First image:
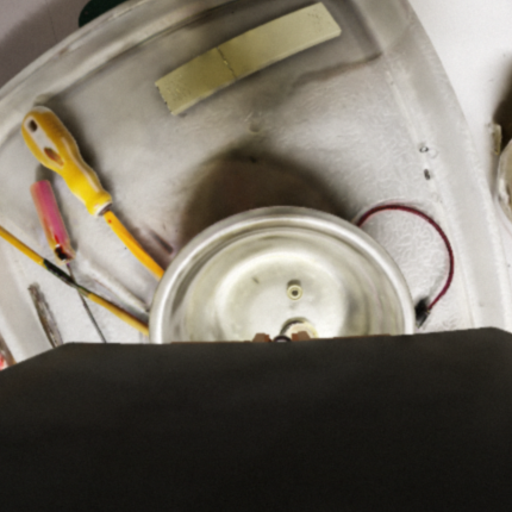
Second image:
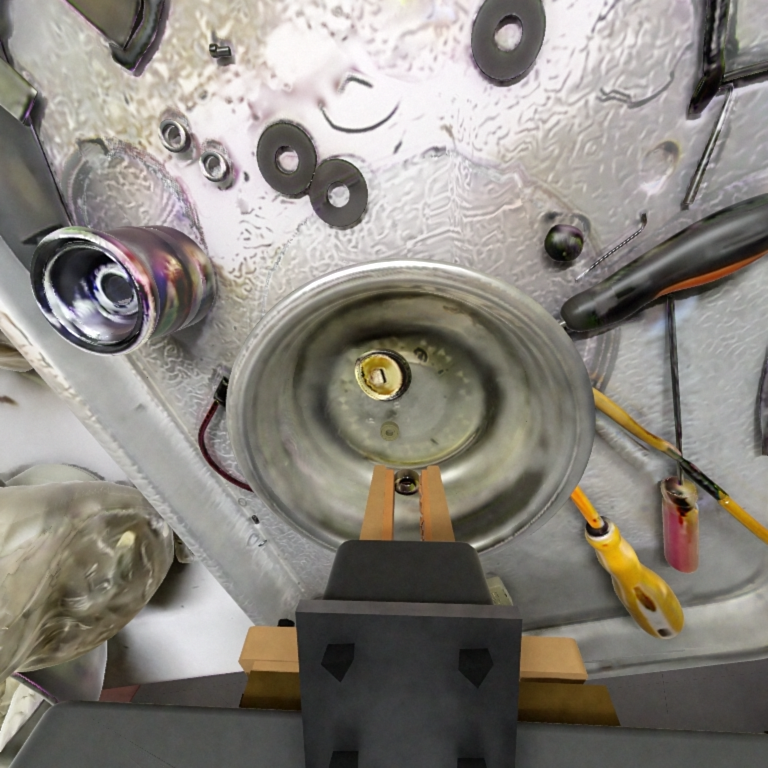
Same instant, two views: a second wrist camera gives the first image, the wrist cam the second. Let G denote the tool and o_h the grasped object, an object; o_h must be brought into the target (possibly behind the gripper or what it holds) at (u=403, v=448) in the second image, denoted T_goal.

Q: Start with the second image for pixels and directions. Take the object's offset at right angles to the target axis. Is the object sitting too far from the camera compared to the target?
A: Yes
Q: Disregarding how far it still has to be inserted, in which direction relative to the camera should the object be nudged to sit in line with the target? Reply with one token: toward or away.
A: toward
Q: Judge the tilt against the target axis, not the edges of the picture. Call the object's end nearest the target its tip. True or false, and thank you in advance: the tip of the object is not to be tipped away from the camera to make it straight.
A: False
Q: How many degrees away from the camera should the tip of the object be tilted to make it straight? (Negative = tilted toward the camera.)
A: 8°
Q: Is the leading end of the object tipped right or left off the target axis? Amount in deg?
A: left, 1°
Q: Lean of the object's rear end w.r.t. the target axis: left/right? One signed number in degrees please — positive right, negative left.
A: 1
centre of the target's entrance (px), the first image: (284, 349)
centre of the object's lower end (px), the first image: (281, 344)
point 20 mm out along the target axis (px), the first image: (285, 367)
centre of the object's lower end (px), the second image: (406, 478)
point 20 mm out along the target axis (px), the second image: (402, 482)
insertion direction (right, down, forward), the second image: [0.08, -0.43, 0.90]
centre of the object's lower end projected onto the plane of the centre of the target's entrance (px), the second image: (407, 462)
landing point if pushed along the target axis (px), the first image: (281, 336)
